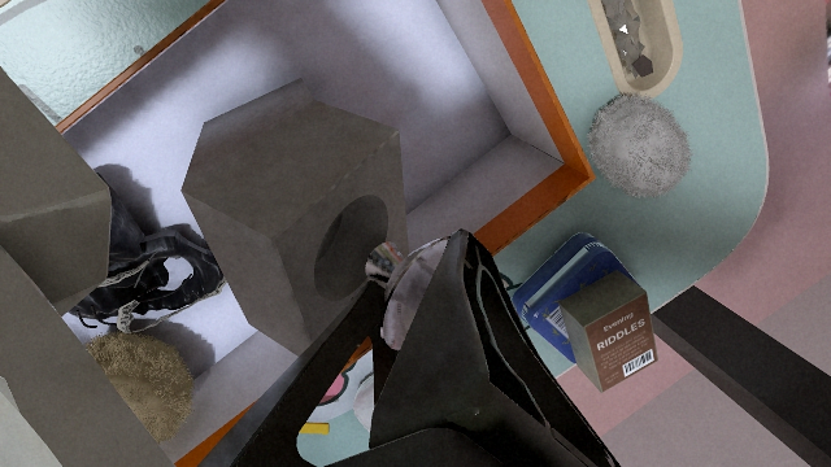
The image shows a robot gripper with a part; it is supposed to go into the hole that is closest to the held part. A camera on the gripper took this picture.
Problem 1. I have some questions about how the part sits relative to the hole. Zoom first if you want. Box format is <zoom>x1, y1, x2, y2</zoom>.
<zoom>290, 160, 490, 360</zoom>
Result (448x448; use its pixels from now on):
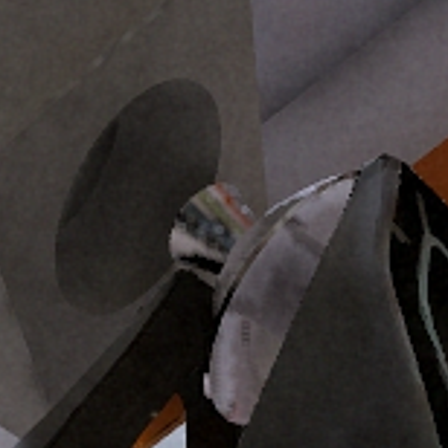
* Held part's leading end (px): x=201, y=221
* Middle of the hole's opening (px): x=144, y=199
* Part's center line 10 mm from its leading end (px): x=252, y=257
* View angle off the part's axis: 55°
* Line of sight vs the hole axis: 60°
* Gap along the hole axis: 9 mm
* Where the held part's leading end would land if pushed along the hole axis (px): x=148, y=195
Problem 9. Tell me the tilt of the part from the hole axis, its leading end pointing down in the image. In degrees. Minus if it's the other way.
-7
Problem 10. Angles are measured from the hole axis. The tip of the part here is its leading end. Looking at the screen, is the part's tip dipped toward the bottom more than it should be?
No
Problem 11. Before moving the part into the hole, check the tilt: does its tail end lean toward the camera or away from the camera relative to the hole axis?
Toward
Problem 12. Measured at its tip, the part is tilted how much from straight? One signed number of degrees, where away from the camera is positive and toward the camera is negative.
+8°
